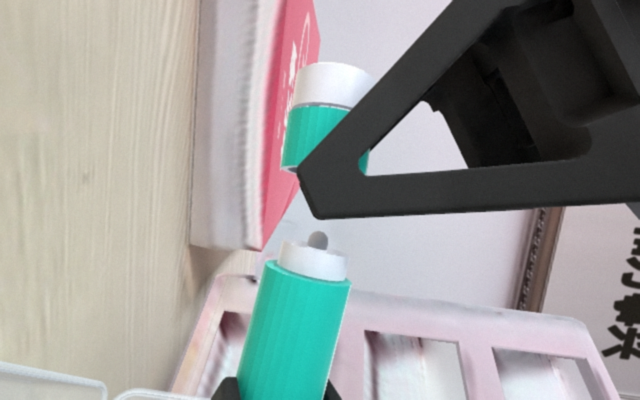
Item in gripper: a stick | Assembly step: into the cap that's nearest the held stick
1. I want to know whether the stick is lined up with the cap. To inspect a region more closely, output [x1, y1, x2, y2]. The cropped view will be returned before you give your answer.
[170, 60, 510, 400]
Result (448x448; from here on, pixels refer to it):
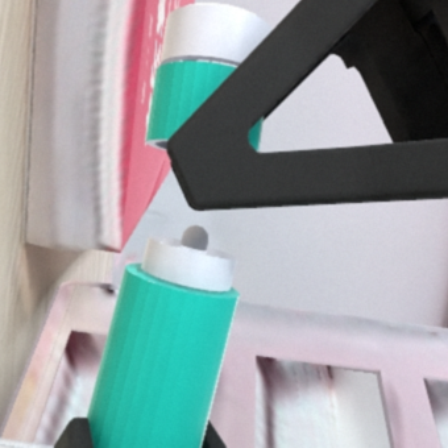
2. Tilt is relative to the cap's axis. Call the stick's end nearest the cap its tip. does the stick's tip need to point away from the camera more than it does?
yes
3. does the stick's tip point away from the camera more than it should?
no
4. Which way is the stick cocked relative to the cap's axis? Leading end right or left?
right
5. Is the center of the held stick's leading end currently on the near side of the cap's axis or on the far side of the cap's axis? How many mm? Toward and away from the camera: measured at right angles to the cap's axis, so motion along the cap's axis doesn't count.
Hard to tell from this view: somewhere between 10 mm to the near side and 0 mm. I'd look again from closer, or from another side.
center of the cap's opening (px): [201, 150]
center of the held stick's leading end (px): [198, 225]
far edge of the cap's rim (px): [201, 155]
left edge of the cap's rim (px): [154, 143]
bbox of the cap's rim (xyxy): [154, 140, 248, 158]
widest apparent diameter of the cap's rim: 95 px
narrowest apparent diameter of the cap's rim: 12 px
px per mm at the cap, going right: 4.5
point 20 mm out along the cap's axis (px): [189, 239]
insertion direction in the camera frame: [0.14, -0.99, 0.06]
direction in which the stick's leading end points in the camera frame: [0.25, -0.97, 0.03]
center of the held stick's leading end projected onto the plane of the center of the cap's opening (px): [208, 149]
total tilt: 6.4 degrees
